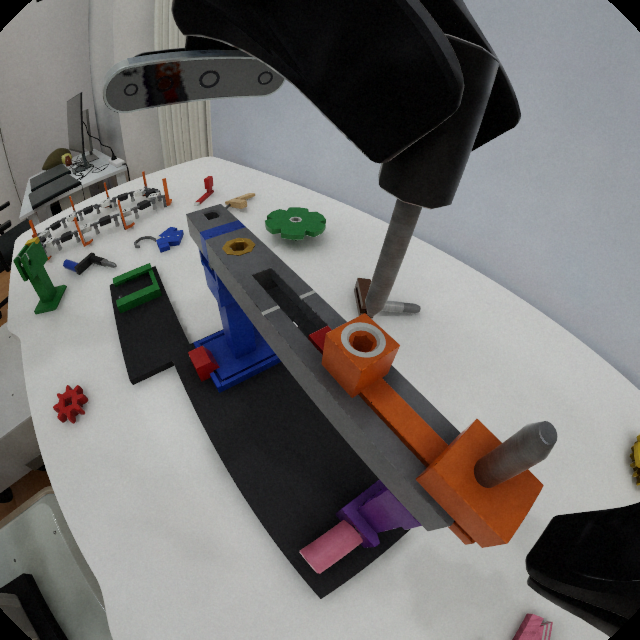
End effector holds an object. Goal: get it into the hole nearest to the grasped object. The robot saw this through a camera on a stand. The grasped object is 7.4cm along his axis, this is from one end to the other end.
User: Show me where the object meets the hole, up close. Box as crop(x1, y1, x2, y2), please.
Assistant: crop(280, 230, 450, 400)
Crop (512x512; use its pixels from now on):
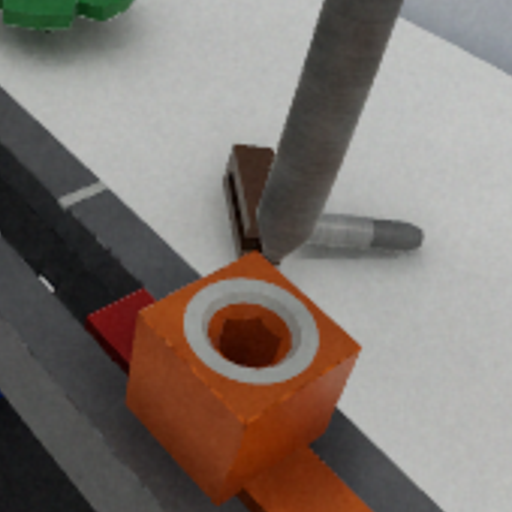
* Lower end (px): (273, 254)
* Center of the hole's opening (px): (251, 328)
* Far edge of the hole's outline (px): (260, 296)
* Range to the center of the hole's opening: 9.8 cm
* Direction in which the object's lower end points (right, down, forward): [-0.12, 0.65, 0.75]
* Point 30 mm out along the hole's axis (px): (313, 102)
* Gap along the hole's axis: 11.4 mm
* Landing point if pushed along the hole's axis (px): (252, 328)
